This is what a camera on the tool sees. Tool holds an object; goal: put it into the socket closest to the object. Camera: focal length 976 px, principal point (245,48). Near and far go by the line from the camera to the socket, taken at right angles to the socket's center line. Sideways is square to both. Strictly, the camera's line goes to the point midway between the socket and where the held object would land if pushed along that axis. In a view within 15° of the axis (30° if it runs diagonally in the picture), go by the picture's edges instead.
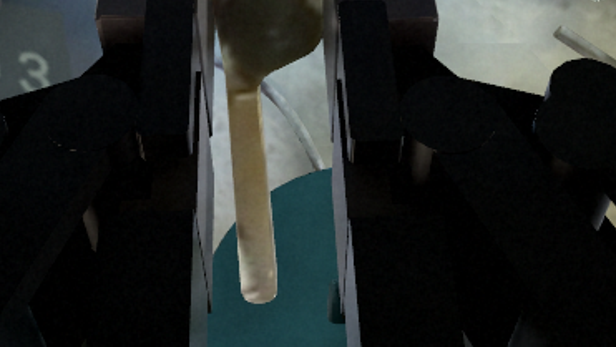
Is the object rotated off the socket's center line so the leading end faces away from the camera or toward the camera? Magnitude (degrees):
Toward, 10°

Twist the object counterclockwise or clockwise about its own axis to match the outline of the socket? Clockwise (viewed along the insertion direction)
Clockwise

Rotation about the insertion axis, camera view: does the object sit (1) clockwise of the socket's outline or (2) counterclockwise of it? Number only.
2

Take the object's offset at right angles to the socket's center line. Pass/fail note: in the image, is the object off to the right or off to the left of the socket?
Off to the left

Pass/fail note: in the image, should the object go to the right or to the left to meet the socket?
To the right

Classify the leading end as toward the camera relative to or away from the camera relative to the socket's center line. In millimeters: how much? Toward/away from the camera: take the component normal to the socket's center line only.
Toward, 7.0 mm

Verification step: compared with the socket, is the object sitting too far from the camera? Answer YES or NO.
NO

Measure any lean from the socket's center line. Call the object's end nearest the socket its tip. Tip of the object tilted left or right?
Left

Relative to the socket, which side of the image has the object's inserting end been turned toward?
Left
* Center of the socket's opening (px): (349,300)
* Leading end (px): (259,289)
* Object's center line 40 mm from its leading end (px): (241,53)
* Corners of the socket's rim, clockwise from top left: (329,277), (372,278), (369,325), (325,323)
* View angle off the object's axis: 38°
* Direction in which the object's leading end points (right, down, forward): [0.06, 0.79, 0.62]
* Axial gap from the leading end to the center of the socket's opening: 30.2 mm
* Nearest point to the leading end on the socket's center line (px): (316,212)
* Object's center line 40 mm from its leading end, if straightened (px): (173,126)
